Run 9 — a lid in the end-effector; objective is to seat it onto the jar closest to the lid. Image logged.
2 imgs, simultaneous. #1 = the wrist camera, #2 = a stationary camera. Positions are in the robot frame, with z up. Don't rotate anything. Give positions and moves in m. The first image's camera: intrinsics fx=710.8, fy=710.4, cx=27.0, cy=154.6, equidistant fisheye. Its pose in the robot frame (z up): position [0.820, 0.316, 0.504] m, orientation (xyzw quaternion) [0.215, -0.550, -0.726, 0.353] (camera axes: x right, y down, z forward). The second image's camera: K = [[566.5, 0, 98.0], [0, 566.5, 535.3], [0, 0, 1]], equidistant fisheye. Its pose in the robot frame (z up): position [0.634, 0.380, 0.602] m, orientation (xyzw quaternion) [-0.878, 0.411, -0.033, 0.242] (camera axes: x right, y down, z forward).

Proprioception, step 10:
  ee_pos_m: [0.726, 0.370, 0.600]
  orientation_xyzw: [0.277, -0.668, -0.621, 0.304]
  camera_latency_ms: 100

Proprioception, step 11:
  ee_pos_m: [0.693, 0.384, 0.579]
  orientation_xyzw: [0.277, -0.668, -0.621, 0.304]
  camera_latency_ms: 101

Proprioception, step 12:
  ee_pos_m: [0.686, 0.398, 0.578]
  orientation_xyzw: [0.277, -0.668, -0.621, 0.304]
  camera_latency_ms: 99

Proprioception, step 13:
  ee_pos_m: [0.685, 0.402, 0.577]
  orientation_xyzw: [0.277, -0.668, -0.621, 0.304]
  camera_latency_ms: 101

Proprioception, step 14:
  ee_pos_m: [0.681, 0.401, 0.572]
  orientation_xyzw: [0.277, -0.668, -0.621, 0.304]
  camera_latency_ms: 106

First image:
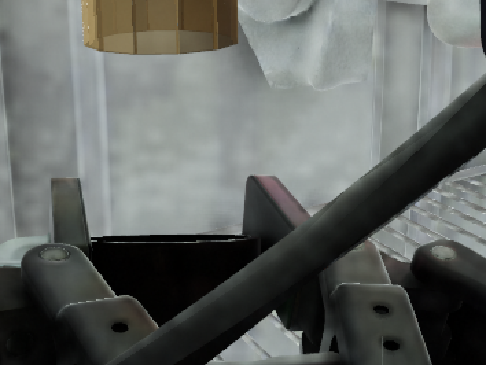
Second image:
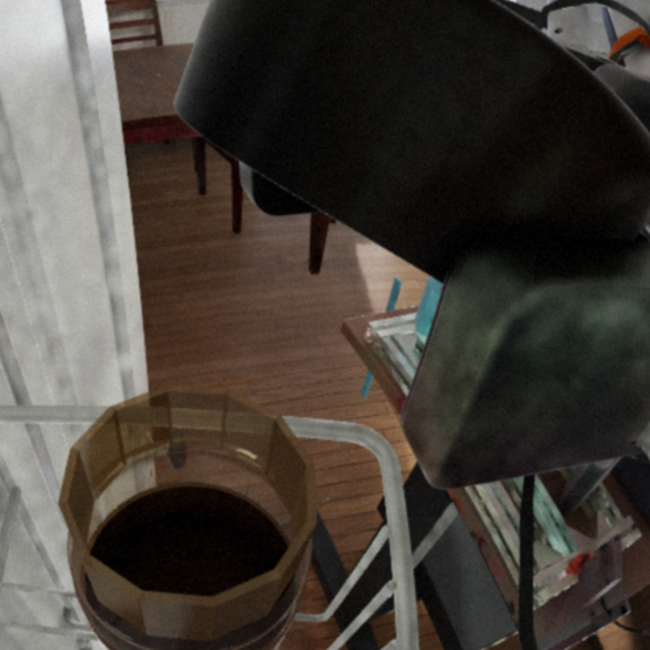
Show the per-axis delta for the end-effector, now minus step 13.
[-0.004, -0.001, -0.005]

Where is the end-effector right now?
[0.681, 0.401, 0.572]

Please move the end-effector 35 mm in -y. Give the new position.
[0.681, 0.366, 0.572]
